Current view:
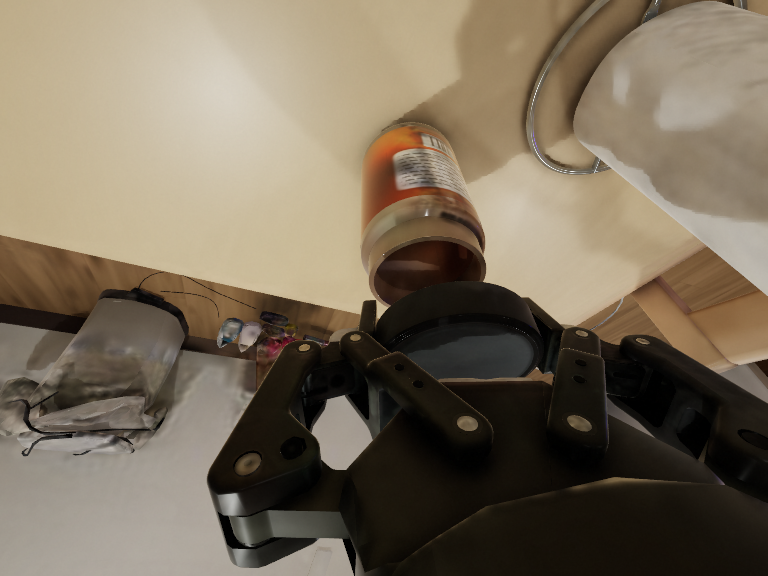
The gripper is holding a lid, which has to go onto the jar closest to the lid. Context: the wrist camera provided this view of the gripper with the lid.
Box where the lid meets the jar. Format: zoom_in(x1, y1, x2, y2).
zoom_in(360, 170, 650, 460)
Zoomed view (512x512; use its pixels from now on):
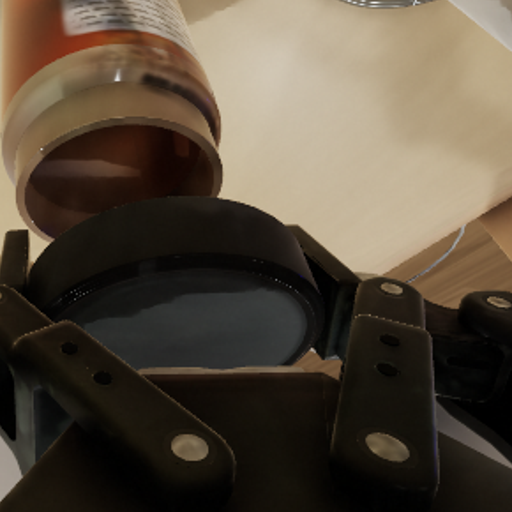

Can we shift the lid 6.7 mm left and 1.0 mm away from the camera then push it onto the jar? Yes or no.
No. Swing the lid's tail end 4 deg away from the camera, pivoting on its leading end. Then make that move, and slide it straight on.

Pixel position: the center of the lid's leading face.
(160, 290)

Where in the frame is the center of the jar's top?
(118, 195)

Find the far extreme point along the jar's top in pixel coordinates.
(130, 253)

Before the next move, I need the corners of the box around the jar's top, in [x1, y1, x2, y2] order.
[17, 116, 223, 255]

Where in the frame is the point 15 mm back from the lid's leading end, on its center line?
(170, 339)

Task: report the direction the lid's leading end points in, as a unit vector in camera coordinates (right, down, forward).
[-0.02, -0.72, 0.69]

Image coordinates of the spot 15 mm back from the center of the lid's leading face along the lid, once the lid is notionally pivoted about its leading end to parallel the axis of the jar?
(170, 341)

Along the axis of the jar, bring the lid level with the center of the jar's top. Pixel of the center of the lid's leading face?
(139, 189)
